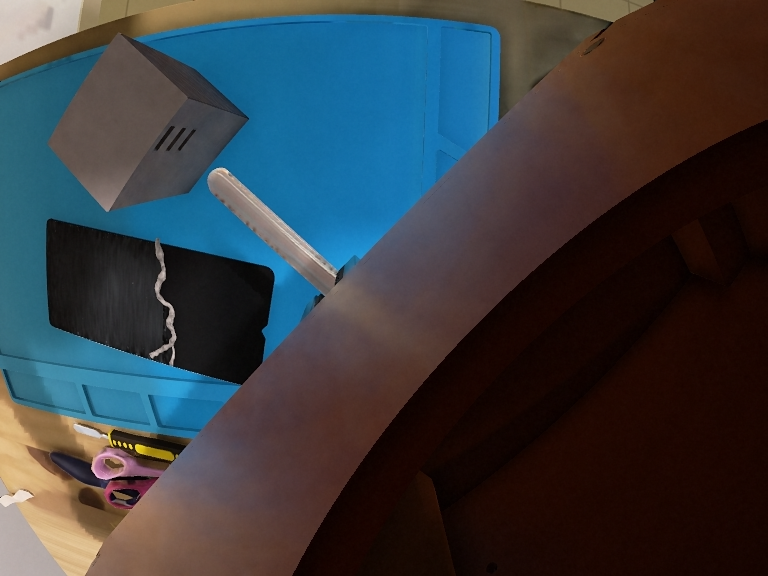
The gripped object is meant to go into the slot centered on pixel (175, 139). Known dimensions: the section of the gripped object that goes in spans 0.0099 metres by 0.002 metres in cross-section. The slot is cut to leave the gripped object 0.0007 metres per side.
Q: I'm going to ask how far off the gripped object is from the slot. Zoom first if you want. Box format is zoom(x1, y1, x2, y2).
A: zoom(110, 70, 300, 260)
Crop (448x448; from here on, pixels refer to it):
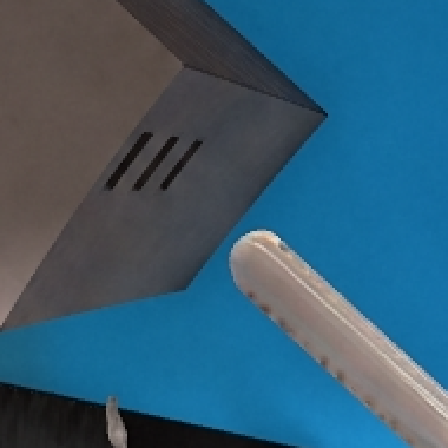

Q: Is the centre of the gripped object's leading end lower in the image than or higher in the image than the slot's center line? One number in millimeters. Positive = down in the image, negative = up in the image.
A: -0.3

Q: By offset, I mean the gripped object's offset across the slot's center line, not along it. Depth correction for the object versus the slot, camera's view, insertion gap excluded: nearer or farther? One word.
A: farther

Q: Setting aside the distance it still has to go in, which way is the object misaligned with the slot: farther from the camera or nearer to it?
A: Nearer
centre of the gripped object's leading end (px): [238, 241]
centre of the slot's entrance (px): [154, 163]
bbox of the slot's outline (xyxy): [129, 136, 180, 191]
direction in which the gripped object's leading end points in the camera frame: [-0.71, -0.66, -0.24]
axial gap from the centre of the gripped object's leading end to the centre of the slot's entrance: 22.6 mm
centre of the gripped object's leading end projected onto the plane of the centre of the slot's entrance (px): [143, 150]
